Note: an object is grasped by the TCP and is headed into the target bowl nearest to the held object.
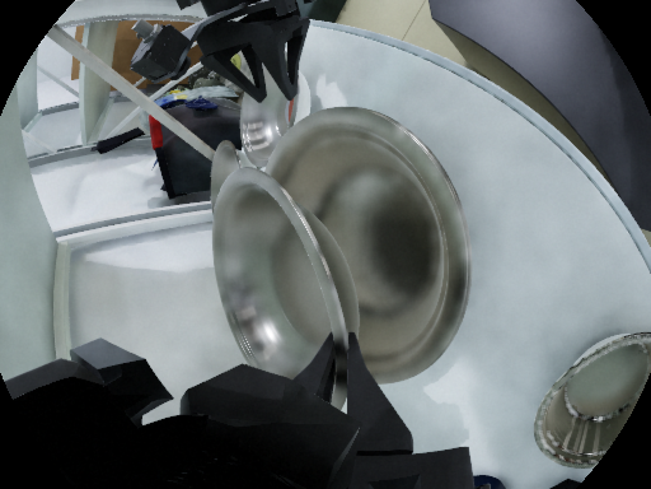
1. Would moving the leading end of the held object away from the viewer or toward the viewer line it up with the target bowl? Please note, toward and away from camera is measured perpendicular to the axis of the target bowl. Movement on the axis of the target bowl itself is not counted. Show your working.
Leading end at (306, 287), target bowl at (322, 257)
Gap along the axis ≈ 6.4 mm
Pushed straight in, it lands at (311, 285)
Its miss has a component of 18.4 px away from the viewer
Scale that way ≈ 0.64 px/mm
Offset = 18.4 / 0.64 = 28.7 mm
Answer: Toward

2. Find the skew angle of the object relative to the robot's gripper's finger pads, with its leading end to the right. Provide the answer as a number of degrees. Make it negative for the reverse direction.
+41

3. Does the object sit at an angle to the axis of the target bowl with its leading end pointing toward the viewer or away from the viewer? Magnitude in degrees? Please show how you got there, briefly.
If it were straight, the object would be seen about 58° from end-on
It's seen about 57° from end-on
Its back end leans 58 - 57 = 1° toward the viewer, so its leading end points away from the viewer
Answer: Away, 1°
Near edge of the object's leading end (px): (351, 275)
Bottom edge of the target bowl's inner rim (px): (360, 375)
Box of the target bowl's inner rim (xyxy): [261, 121, 452, 375]
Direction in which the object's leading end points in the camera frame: [0.75, -0.17, 0.64]
